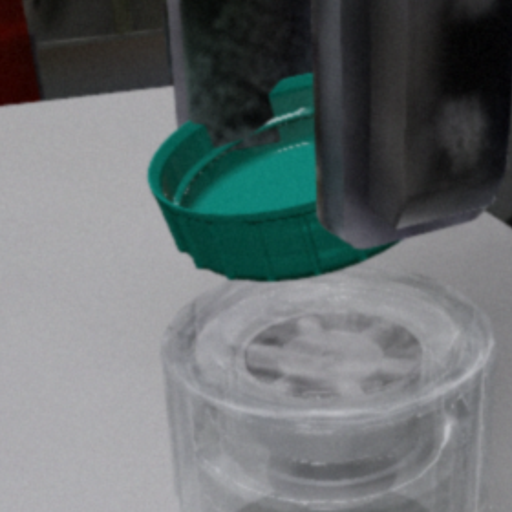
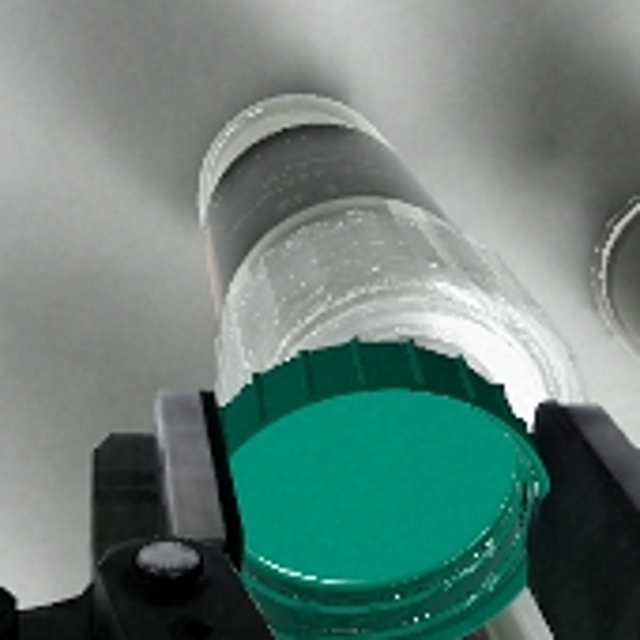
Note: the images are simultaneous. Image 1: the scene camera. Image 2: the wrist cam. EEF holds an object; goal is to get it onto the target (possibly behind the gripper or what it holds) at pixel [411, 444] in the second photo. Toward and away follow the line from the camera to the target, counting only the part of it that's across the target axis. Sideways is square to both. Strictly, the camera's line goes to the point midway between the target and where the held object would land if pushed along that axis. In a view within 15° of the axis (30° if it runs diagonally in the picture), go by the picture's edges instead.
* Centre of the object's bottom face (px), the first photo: (314, 207)
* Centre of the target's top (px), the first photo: (330, 318)
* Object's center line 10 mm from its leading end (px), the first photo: (296, 145)
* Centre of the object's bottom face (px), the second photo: (358, 465)
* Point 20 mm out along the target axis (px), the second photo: (444, 517)
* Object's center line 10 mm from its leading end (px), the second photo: (370, 524)
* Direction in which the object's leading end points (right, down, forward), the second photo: [0.02, -0.52, 0.86]
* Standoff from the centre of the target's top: 13 mm
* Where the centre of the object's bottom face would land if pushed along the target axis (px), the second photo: (343, 421)
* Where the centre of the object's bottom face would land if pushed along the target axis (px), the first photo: (316, 289)
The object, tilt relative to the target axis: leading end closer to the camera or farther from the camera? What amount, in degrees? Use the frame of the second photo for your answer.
Closer, 14°
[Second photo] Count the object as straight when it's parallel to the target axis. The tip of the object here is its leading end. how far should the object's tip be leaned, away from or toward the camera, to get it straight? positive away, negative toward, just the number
+14°
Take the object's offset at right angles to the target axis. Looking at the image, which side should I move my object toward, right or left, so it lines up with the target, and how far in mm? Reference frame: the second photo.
Right, 7 mm
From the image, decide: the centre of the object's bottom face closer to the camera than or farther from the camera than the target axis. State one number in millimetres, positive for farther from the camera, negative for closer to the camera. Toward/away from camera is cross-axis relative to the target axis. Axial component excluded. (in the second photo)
-6
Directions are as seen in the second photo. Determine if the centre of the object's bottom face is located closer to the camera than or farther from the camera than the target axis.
Closer
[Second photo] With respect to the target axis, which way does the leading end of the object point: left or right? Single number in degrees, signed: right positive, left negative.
6
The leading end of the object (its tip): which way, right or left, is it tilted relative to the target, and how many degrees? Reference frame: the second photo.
Right, 6°
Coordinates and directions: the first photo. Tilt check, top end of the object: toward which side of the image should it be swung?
Right
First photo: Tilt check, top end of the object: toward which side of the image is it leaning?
Left
